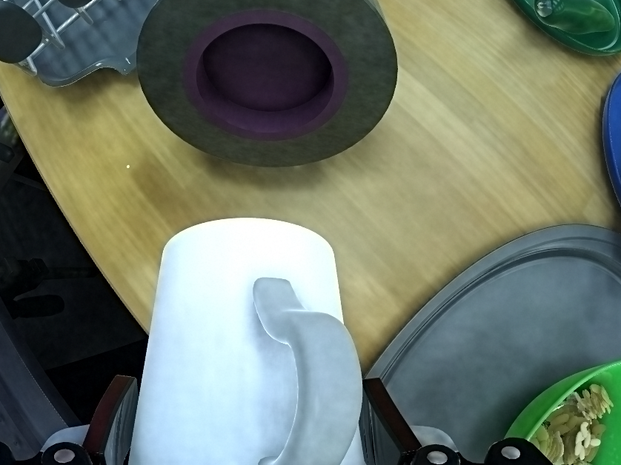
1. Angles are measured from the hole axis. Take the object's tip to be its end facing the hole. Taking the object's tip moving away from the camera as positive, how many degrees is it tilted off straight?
1.6°
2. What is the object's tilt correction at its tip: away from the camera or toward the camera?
The tip needs 1.6° toward the camera.
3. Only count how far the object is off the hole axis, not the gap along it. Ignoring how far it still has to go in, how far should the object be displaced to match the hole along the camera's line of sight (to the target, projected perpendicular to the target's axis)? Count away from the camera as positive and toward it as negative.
-17.3 mm
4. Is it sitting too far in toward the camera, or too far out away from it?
Too far out away from it
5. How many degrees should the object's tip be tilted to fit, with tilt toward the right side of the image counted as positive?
4.8°
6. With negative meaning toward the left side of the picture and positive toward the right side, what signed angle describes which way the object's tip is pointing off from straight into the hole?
-4.8°
